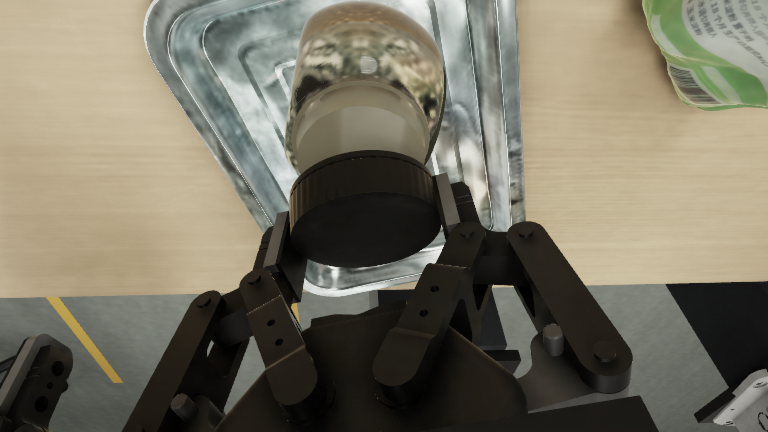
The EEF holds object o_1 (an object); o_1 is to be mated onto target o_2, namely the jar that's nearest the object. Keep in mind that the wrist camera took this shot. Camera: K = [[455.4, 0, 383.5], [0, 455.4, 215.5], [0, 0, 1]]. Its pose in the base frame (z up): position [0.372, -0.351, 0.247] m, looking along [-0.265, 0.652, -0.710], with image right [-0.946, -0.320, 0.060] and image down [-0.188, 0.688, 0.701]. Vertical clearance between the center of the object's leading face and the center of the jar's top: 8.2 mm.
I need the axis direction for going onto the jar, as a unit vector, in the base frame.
[0.00, 0.00, -1.00]
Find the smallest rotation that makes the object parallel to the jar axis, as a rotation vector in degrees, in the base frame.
[12, 8, 0]
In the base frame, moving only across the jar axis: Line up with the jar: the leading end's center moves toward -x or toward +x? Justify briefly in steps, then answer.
Move to the right ≈ -0.1 mm, along [-0.95, -0.32, 0.00]
Move away from the viewer ≈ -12.4 mm, along [-0.32, 0.95, 0.00]
x: -0.1 × -0.95 + -12.4 × -0.32 = 4.1 mm
Answer: +x
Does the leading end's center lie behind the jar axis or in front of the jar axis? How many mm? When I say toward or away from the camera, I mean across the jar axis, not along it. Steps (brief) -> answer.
Leading end at [363, 196], jar at [361, 162]
Gap along the axis ≈ 8.2 mm
Pushed straight on, it lands at [362, 184]
Its miss has a component of 21.8 px away from the viewer
Scale that way ≈ 1.77 px/mm
Offset = 21.8 / 1.77 = 12.3 mm
Answer: 12.3 mm behind
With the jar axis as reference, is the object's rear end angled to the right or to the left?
Right
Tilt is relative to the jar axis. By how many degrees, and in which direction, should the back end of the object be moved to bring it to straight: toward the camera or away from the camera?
14°, toward the camera
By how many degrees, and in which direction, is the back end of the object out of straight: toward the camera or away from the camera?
14°, away from the camera
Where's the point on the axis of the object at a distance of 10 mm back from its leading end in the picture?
[365, 215]
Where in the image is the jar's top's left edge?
[296, 164]
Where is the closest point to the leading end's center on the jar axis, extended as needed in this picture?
[362, 174]
